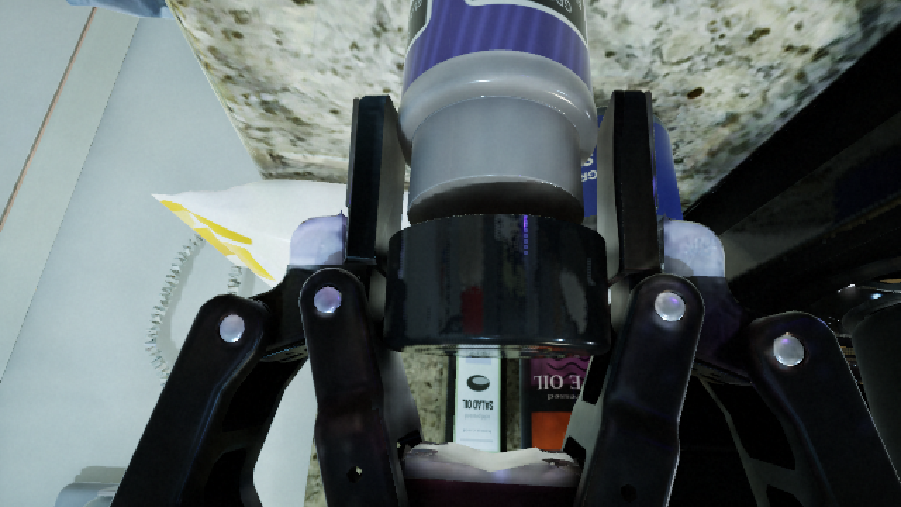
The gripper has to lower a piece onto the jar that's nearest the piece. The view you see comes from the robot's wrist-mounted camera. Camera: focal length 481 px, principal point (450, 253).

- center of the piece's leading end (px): (494, 248)
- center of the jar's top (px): (494, 222)
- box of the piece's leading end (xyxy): [388, 213, 605, 272]
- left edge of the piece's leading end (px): (390, 248)
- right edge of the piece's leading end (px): (603, 249)
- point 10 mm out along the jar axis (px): (493, 264)
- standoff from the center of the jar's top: 7 mm
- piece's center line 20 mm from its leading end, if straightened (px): (494, 343)

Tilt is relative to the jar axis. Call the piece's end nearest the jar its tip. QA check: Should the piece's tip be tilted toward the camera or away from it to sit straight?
The tip should be tilted 8° away from the camera.

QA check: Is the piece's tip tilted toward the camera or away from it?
The tip is tilted 8° toward the camera.

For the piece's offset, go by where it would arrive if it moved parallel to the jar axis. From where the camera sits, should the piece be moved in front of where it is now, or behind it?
behind

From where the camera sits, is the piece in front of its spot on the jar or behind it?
in front
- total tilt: 8°
